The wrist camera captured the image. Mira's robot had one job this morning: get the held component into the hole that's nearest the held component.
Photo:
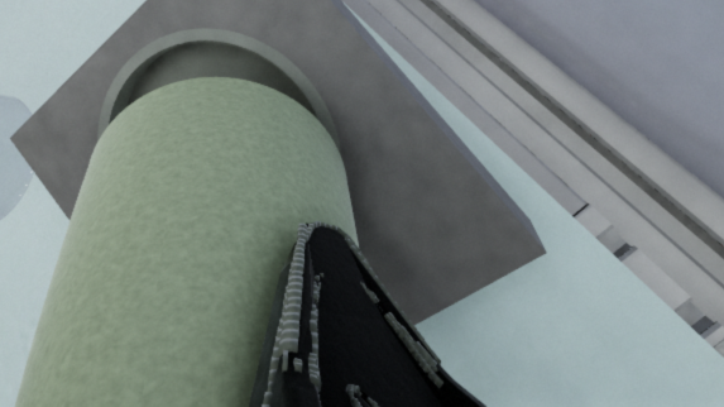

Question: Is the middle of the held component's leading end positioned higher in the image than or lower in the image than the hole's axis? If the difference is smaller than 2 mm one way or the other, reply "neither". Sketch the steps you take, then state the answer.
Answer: Leading end at [216, 198], hole at [210, 158]
Gap along the axis ≈ 16.3 mm
Pushed straight in, it lands at [233, 179]
Its miss has a component of 17.8 px toward the bottom of the picture
Scale that way ≈ 2.77 px/mm
Offset = 17.8 / 2.77 = 6.4 mm
Answer: lower
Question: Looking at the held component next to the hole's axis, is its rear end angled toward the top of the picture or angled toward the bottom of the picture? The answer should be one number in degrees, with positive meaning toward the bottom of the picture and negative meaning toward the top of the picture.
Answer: 9
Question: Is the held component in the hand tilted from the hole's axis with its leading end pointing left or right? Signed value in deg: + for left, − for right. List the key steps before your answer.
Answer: Leading end at [216, 198]
50 mm back along its center line: [207, 330]
If it were straight, that would be at [136, 290]
The difference has a component of 65.8 px right
At about 4.22 px/mm, that's 65.8 / 4.22 = 15.6 mm
Its rear end leans asin(15.6 / 50) = 18° that way, so its leading end points left
Answer: 18
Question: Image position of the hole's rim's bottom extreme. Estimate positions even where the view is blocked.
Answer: [210, 269]
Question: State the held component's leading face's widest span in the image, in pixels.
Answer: 260
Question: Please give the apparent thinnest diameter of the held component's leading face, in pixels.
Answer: 227
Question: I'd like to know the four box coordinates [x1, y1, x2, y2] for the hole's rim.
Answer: [107, 40, 329, 271]
